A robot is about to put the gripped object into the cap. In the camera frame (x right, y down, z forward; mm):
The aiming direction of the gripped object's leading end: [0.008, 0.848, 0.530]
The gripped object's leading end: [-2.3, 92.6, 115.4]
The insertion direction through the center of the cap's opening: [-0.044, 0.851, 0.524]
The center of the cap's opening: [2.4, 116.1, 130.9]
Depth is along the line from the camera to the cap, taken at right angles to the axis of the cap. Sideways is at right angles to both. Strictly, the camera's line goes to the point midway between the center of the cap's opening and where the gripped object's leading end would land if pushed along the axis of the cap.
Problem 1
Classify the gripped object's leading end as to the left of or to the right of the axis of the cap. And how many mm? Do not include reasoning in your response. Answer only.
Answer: Left, 5.8 mm
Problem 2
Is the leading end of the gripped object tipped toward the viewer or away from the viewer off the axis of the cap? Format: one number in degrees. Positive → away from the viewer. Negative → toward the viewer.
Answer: 1
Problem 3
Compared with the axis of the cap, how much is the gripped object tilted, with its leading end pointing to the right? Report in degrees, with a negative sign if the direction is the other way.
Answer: 3
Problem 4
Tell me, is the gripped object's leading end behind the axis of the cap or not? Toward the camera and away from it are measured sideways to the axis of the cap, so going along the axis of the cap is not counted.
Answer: No
